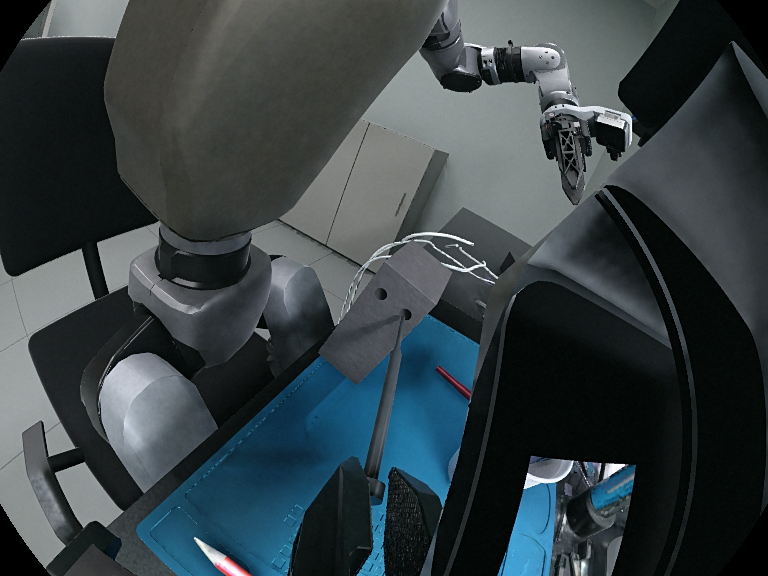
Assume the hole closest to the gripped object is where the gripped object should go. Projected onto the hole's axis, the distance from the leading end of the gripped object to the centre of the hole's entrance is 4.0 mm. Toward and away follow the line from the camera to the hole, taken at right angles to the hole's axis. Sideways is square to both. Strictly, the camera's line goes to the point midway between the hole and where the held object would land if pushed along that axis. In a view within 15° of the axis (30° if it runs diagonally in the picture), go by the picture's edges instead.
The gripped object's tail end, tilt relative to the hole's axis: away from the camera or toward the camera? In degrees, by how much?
1° away
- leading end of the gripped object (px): (403,317)
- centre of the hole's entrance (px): (405,314)
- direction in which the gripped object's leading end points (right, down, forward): [0.16, -0.50, 0.85]
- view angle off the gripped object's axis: 36°
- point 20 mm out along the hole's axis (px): (394,330)
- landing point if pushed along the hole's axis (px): (405,314)
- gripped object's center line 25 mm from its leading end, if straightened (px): (388,338)
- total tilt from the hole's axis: 14°
